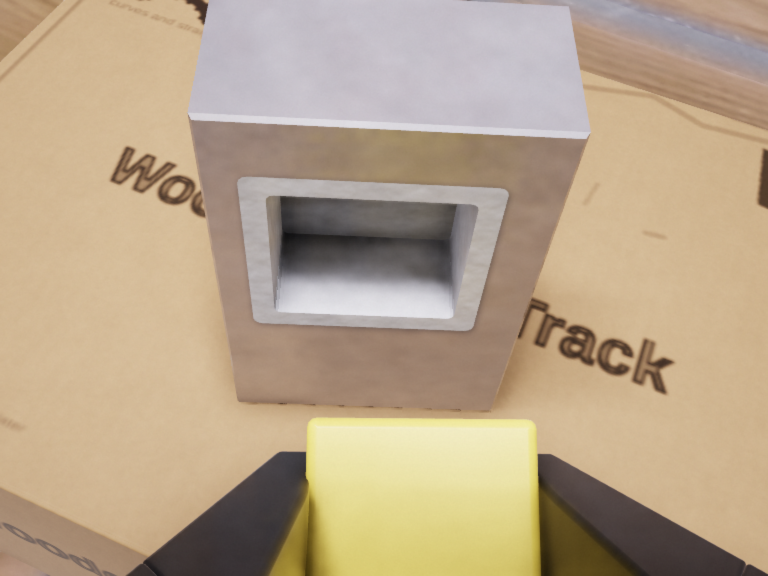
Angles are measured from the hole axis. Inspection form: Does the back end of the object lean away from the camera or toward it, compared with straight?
The back end leans 22° away from the camera.
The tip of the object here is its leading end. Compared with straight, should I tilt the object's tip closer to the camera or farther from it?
Farther from the camera.
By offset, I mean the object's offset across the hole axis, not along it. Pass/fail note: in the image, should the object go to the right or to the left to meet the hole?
To the left
